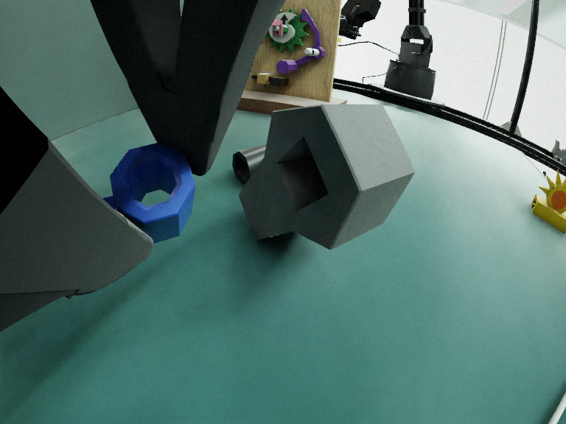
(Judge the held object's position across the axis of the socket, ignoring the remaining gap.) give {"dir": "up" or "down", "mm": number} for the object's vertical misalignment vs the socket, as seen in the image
{"dir": "up", "mm": 5}
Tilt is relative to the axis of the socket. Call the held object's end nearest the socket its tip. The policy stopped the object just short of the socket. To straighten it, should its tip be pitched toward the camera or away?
Its tip should be pitched away from the camera.
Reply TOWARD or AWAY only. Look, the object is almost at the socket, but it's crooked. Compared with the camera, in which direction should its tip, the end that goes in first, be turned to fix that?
AWAY
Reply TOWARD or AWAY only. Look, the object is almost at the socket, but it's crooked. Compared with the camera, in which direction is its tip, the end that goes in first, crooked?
TOWARD
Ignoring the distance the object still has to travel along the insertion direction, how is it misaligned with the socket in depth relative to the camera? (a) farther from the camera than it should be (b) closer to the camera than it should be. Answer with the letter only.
b
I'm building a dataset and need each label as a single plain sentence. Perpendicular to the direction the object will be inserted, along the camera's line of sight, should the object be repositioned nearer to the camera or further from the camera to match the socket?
It should be repositioned further from the camera.
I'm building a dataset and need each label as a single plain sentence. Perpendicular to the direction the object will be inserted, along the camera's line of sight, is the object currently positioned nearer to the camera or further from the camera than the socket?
It is positioned nearer to the camera.
